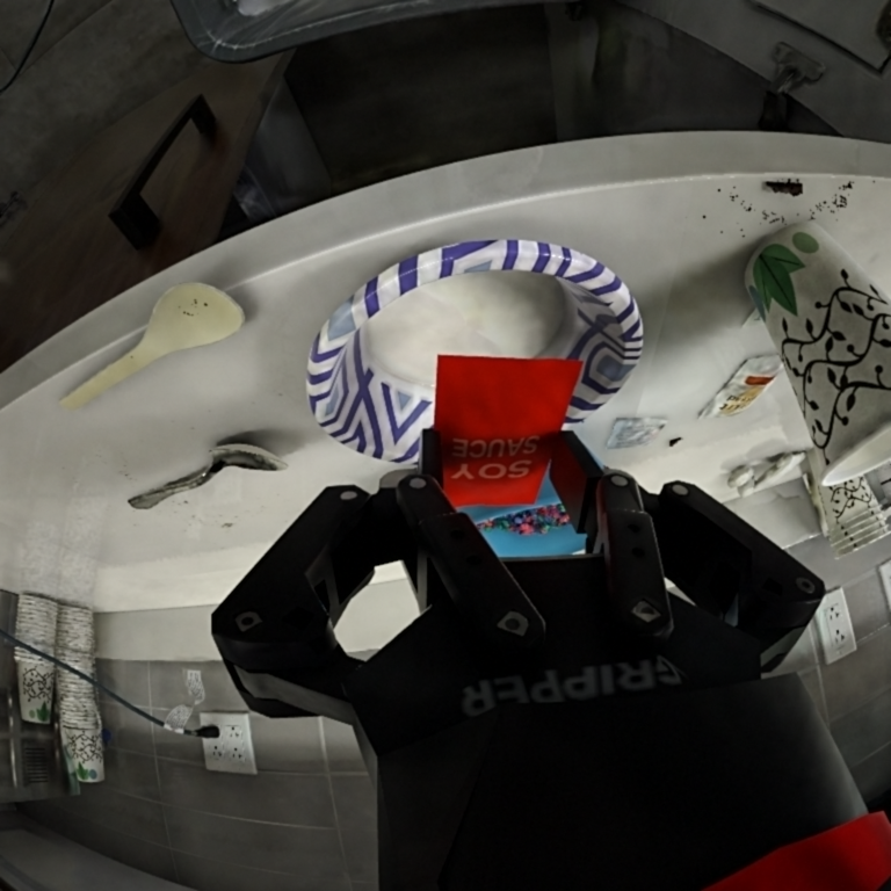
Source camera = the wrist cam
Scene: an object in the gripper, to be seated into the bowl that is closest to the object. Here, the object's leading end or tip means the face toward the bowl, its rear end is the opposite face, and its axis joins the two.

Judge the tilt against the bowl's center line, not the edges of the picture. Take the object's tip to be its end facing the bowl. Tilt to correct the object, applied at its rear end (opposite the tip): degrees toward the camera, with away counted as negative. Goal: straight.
-12°
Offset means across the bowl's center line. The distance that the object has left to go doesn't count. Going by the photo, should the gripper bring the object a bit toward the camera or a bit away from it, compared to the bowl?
A bit away from the camera, 11.7 mm.
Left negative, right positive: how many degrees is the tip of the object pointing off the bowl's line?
4°
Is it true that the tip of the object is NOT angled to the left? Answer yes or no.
yes
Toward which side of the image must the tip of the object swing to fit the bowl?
Left
